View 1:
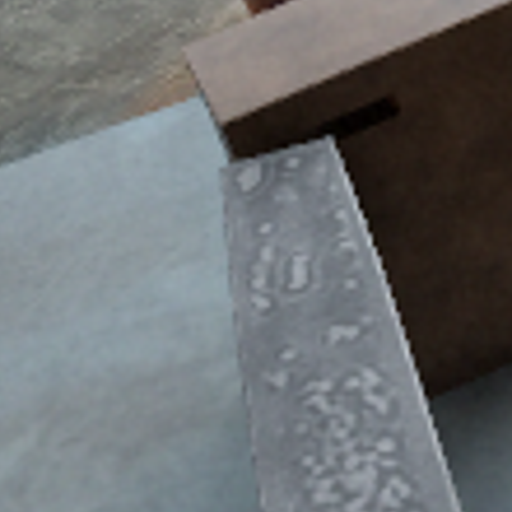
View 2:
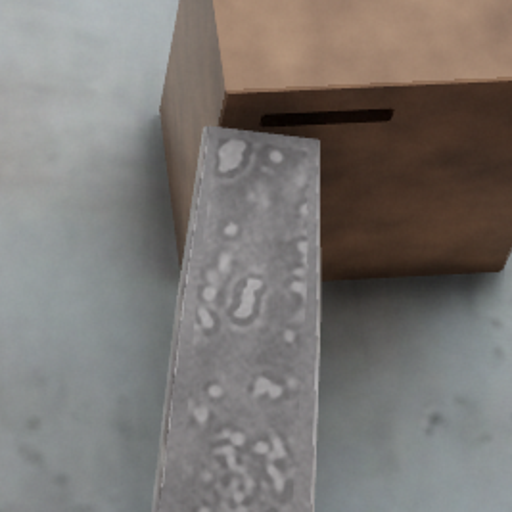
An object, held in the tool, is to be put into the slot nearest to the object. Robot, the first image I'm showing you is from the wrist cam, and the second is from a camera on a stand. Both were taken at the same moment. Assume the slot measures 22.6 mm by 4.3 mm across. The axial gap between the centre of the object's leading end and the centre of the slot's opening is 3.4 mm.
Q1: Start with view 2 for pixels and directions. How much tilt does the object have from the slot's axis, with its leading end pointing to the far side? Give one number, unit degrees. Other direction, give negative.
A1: -13.3
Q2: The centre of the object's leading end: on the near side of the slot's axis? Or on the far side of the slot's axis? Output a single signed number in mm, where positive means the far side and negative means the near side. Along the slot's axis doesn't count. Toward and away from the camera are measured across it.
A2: -3.8
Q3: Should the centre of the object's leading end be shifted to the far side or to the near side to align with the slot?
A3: far side
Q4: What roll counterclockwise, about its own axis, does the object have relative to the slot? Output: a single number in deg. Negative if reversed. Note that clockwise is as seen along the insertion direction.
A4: -3.6
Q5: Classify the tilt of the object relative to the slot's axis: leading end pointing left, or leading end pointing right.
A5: right
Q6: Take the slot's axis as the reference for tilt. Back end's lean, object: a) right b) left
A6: b
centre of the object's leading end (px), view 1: [277, 157]
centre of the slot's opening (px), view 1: [338, 129]
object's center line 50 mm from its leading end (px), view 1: [331, 385]
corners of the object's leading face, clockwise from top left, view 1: [218, 167], [332, 135], [335, 148], [223, 179]
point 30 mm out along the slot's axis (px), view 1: [389, 202]
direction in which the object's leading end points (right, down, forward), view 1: [-0.16, -0.69, 0.70]
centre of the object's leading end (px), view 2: [261, 134]
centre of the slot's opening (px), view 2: [326, 117]
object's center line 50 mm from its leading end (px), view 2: [240, 432]
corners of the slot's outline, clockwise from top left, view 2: [262, 114], [395, 108], [390, 121], [258, 127]
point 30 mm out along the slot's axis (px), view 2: [353, 276]
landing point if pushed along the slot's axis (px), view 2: [258, 117]
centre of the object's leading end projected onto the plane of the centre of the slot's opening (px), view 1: [272, 149]
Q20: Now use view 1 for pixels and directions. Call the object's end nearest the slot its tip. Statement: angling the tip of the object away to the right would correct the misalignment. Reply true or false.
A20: false
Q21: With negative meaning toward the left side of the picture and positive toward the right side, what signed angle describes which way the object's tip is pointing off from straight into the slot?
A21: +3.4°
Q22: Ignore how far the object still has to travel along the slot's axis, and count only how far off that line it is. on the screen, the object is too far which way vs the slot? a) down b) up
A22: a
